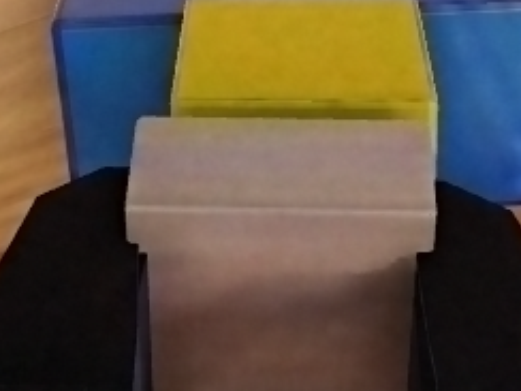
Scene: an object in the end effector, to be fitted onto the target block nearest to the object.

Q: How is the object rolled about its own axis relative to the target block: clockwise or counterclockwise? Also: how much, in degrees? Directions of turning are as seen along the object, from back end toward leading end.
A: Clockwise, 1°
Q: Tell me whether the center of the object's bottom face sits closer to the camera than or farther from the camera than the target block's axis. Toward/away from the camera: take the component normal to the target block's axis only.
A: Closer
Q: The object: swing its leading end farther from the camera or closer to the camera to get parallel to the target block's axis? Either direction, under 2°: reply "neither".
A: Farther
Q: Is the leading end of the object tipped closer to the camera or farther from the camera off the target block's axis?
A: Closer
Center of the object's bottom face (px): (281, 229)
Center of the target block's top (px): (304, 224)
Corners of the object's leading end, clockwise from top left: (136, 113), (429, 118), (415, 336), (145, 331)
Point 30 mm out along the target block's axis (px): (305, 382)
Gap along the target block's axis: 5.1 mm
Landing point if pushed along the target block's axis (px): (281, 206)
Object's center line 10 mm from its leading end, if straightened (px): (280, 279)
